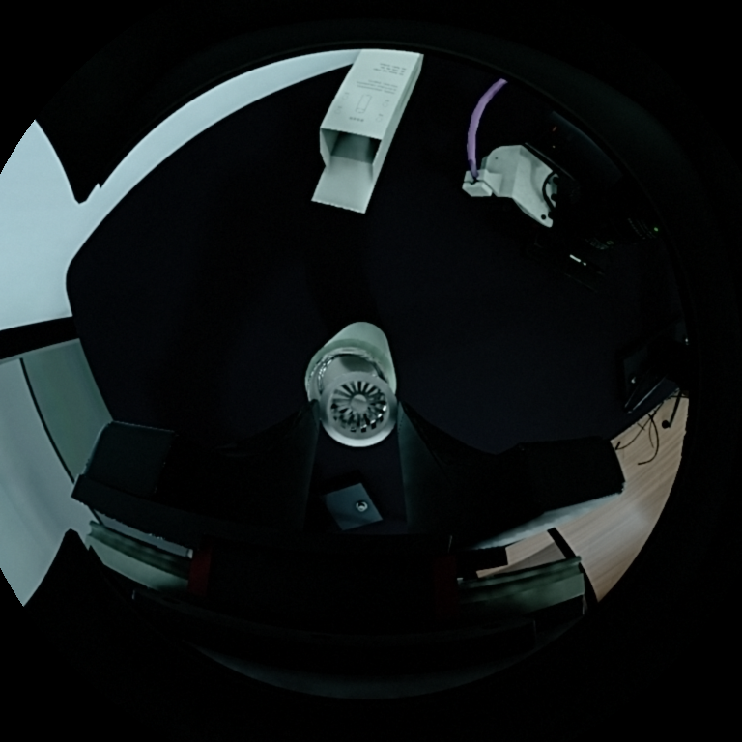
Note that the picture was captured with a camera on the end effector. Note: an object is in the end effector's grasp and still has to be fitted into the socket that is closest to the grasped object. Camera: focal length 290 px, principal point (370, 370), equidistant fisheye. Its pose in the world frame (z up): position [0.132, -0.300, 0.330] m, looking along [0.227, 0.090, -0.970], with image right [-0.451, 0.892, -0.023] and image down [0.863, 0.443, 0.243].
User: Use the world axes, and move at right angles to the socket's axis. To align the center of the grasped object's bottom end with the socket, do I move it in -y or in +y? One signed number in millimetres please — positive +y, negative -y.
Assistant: -8.0
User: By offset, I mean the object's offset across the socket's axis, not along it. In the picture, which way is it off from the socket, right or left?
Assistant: right
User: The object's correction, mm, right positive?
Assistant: -8.0 mm
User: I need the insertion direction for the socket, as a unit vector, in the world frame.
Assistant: [0.00, 0.00, -1.00]
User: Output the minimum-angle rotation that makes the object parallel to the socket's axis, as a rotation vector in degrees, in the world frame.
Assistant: [1, 1, 0]
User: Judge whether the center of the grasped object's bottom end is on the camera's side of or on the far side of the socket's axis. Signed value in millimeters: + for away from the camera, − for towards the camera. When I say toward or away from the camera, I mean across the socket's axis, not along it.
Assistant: 0.8
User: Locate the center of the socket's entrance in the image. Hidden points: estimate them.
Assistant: (347, 392)
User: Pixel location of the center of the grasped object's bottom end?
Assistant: (359, 400)
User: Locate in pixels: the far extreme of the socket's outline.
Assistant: (339, 427)
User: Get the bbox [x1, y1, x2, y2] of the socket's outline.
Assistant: [308, 353, 386, 428]
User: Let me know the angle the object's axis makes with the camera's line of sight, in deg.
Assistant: 19.3°
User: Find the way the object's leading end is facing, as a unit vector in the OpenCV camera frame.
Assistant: [0.00, -0.23, 0.97]
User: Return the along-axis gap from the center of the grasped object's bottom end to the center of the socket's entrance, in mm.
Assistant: 6.8 mm
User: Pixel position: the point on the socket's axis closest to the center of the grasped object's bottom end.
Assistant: (346, 396)
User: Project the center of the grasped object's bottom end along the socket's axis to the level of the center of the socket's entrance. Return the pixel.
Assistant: (360, 396)
